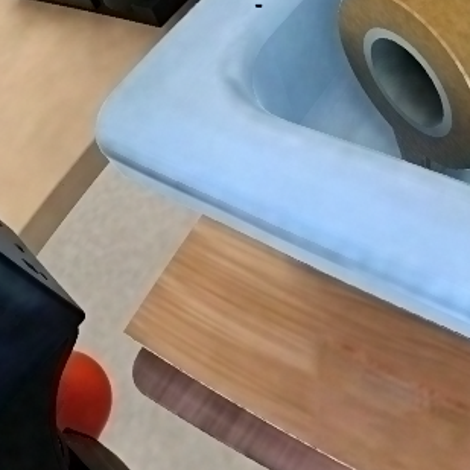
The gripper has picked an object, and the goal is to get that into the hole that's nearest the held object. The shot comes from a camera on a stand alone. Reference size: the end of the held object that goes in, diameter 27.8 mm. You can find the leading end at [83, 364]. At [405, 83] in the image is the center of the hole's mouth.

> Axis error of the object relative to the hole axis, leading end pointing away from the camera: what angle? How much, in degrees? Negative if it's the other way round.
-21
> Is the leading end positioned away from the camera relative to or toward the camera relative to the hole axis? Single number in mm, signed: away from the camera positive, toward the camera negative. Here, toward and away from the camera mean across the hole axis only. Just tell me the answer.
10.9
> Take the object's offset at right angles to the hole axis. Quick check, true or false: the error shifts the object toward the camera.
False
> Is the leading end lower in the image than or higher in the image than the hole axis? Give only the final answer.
Lower
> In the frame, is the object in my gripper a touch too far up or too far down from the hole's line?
down
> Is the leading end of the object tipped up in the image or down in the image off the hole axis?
Up
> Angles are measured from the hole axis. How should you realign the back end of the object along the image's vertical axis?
Tilt it up
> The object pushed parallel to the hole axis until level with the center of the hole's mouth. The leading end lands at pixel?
[405, 110]
